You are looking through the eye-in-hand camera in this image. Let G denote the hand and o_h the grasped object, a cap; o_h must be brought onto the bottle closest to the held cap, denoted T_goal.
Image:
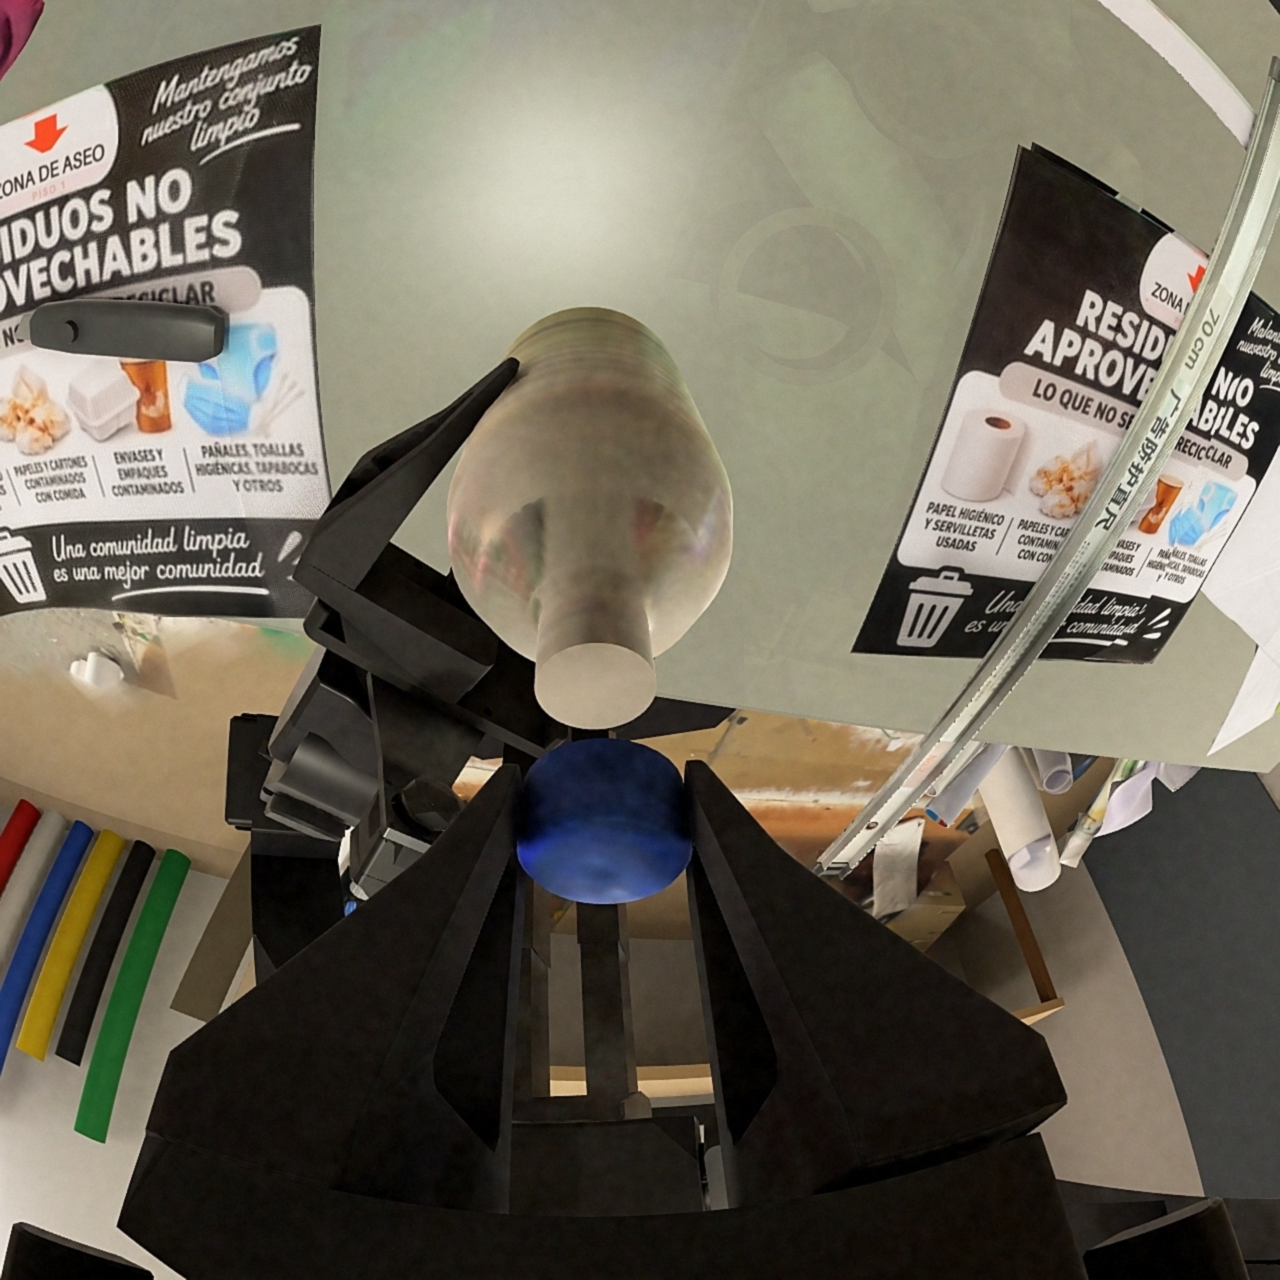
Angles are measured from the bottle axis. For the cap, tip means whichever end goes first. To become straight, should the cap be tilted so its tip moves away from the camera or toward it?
It should be tilted so its tip moves toward the camera.
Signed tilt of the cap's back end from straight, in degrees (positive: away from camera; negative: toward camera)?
-5°
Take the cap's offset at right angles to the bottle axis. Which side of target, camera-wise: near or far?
Far.
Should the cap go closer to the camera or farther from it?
Closer
